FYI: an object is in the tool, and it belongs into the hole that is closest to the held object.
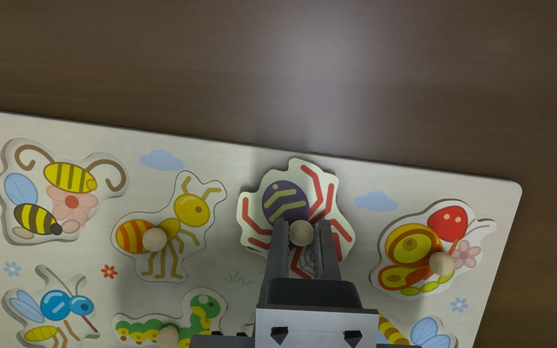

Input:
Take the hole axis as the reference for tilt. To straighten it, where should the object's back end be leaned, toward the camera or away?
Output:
It should be leaned away from the camera.

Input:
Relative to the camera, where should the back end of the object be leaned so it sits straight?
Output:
Away from the camera

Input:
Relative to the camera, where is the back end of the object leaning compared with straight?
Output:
Toward the camera

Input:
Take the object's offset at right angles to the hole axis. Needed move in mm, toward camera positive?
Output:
-11.7 mm

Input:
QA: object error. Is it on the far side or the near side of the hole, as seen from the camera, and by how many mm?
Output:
Near side, 11.7 mm
